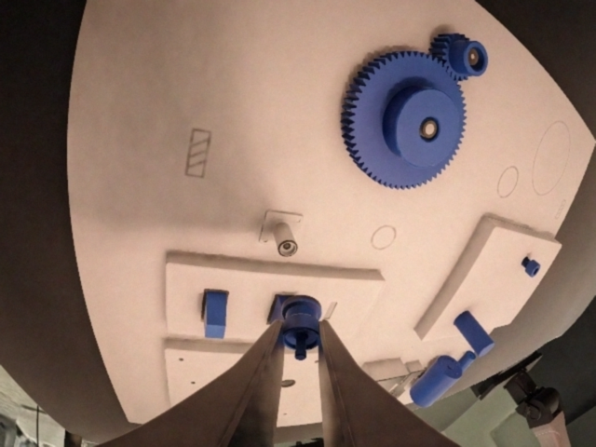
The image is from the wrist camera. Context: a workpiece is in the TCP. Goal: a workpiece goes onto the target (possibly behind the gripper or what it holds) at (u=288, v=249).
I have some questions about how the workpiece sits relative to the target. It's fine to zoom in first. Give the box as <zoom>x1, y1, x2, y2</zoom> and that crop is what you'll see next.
<zoom>220, 170, 410, 360</zoom>
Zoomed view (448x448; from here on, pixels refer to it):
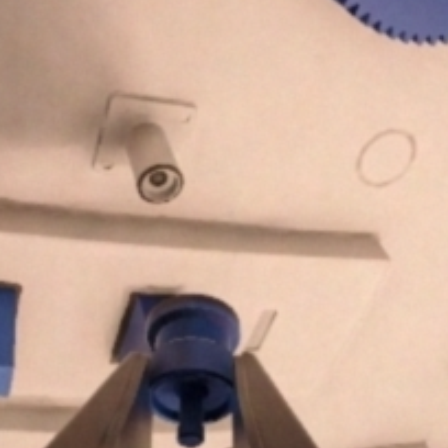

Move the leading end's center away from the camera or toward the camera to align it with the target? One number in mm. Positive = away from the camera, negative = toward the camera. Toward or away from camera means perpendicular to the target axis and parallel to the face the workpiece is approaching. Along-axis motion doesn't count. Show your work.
Leading end at (193, 324), target at (160, 185)
Gap along the axis ≈ 24.7 mm
Pushed straight on, it lands at (161, 228)
Its miss has a component of 41.1 px away from the camera
Scale that way ≈ 4.34 px/mm
Offset = 41.1 / 4.34 = 9.5 mm
Answer: -9.5

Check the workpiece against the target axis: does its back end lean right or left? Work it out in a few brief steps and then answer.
Leading end at (193, 324)
20 mm back along its center line: (190, 428)
If it were straight, that would be at (228, 426)
The difference has a component of 35.7 px left
At about 7.34 px/mm, that's 35.7 / 7.34 = 4.9 mm
Its back end leans asin(4.9 / 20) = 14° that way, so its leading end points right
Answer: Left

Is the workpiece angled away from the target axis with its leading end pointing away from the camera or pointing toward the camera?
Away
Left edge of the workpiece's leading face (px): (148, 331)
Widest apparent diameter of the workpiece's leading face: 93 px
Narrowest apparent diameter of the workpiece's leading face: 63 px
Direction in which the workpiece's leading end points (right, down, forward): [0.03, -0.49, 0.87]
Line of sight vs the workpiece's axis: 46 degrees
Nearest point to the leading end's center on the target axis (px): (194, 279)
